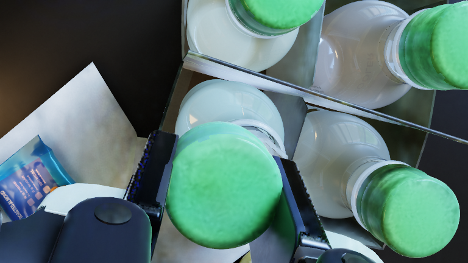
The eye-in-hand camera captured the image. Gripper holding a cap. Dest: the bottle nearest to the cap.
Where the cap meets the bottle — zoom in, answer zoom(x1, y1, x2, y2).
zoom(100, 33, 330, 263)
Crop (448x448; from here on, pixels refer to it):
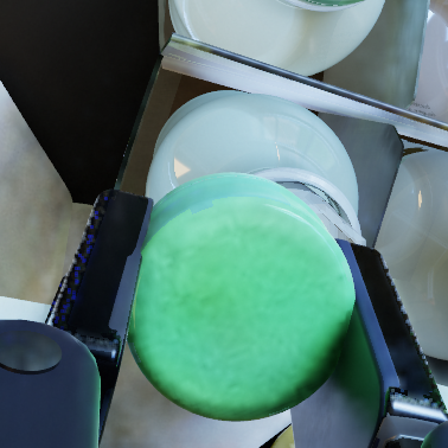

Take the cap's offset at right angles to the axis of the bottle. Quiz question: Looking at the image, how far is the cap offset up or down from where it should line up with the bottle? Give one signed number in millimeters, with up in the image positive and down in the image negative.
+3.3 mm

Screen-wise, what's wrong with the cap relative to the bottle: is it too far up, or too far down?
It's too far up on the screen.
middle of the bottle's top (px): (300, 271)
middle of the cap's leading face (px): (229, 273)
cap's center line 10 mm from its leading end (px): (236, 294)
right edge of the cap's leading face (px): (330, 271)
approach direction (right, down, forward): [-0.11, -0.14, 0.98]
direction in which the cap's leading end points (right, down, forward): [-0.11, -0.14, 0.98]
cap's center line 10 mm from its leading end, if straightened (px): (236, 294)
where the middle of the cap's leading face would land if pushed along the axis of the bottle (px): (222, 250)
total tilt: 0.0 degrees
